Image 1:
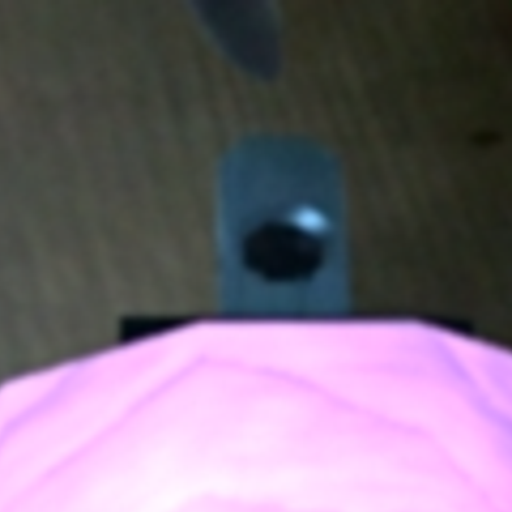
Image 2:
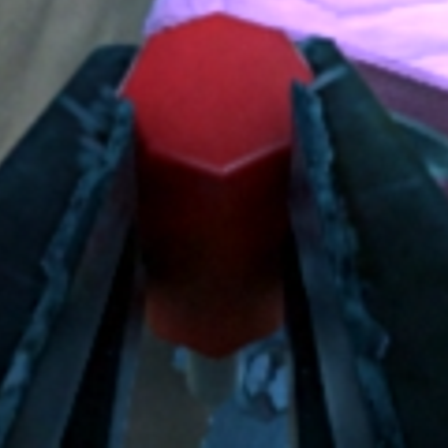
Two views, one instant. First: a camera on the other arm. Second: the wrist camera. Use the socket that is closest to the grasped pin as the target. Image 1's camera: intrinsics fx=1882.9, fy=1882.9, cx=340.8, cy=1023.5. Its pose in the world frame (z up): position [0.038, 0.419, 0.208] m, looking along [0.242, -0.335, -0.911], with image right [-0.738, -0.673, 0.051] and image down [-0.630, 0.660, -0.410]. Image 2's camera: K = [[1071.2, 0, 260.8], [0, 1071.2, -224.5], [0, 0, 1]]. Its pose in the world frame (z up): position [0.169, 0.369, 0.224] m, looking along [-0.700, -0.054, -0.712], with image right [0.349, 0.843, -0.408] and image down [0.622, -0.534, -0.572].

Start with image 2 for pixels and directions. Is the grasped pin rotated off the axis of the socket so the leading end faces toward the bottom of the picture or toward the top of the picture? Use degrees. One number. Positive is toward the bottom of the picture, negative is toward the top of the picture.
22
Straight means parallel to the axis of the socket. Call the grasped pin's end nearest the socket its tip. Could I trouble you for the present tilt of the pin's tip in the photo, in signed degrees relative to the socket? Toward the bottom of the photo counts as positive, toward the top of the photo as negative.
+22°
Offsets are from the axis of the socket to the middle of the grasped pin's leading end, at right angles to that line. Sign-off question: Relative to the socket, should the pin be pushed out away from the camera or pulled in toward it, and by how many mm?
Out away from the camera, 1.2 mm
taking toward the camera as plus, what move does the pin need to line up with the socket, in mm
-1.2 mm
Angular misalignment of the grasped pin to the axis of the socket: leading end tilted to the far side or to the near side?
Far side
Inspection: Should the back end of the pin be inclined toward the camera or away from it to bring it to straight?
The back end should be inclined 20° away from the camera.
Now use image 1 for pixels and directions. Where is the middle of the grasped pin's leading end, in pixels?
(269, 69)
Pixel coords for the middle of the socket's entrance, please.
(283, 243)
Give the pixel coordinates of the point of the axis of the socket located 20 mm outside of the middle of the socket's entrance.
(290, 36)
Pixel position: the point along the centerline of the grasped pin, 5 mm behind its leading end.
(251, 37)
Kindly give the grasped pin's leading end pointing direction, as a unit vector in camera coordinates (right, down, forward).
[0.25, 0.00, 0.97]
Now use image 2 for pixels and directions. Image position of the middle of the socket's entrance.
(266, 378)
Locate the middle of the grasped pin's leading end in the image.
(212, 400)
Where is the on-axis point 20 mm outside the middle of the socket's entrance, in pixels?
(191, 346)
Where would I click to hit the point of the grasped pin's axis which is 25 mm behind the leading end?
(215, 287)
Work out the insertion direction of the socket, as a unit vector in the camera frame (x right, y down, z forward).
[0.41, 0.57, 0.71]
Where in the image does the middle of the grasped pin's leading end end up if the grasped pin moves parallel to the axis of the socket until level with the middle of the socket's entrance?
(263, 418)
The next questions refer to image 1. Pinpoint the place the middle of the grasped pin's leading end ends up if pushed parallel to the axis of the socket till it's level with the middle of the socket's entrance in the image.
(267, 208)
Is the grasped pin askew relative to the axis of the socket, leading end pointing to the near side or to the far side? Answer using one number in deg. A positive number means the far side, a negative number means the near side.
24
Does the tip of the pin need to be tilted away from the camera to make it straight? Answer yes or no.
no
